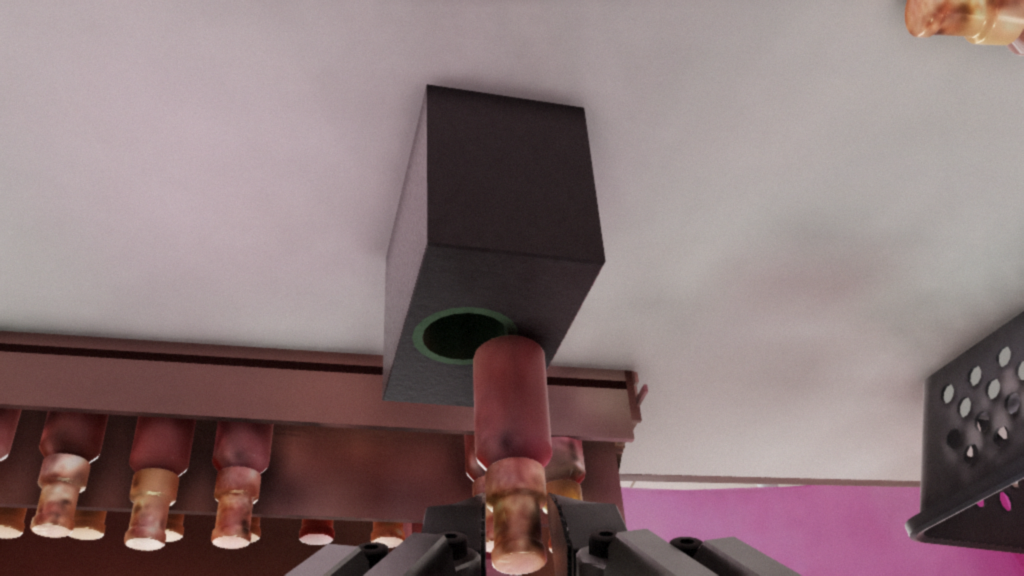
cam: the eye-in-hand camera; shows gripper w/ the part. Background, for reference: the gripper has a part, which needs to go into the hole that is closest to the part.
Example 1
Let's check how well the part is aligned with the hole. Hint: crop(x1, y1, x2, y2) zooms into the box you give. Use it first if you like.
crop(330, 176, 730, 576)
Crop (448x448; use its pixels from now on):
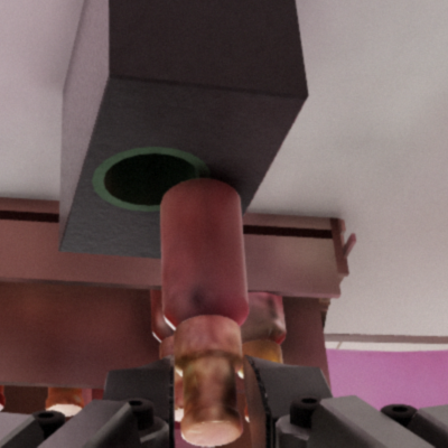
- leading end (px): (200, 198)
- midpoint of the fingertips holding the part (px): (208, 365)
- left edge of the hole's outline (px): (103, 182)
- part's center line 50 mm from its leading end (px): (211, 397)
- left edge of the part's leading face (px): (160, 199)
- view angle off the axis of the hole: 57 degrees
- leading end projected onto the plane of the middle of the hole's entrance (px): (199, 191)
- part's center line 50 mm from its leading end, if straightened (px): (213, 403)
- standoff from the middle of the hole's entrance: 1.8 mm

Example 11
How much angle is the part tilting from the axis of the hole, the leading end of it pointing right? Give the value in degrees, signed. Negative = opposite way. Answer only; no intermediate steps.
0
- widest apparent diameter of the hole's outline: 95 px
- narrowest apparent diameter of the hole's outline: 51 px
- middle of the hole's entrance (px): (151, 180)

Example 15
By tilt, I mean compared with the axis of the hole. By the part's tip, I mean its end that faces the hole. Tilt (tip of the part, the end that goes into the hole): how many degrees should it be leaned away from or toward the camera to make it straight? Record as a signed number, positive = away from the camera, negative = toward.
-3°

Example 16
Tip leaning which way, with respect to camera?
Away from the camera.

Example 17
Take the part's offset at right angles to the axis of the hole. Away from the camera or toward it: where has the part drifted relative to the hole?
Away from it

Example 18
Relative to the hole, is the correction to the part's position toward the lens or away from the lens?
Toward the lens
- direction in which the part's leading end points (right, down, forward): [-0.05, -0.78, 0.62]
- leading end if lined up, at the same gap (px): (151, 186)
